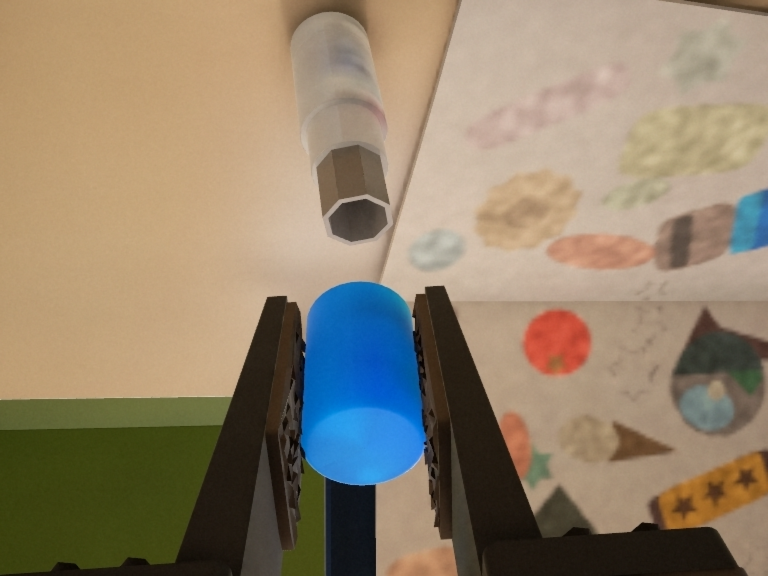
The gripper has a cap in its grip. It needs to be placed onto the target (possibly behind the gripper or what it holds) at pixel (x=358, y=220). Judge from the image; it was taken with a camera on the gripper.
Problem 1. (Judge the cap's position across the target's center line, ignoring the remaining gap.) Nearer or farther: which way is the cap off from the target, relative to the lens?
Nearer

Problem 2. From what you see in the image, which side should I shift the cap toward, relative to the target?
The right

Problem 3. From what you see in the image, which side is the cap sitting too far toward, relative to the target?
The left

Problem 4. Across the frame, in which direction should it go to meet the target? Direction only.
right

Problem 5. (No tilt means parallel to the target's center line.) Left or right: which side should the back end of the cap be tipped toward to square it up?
Right

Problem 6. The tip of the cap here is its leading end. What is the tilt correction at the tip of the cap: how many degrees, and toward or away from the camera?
14.2° toward the camera

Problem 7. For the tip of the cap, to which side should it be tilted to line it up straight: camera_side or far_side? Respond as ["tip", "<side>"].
["tip", "camera_side"]
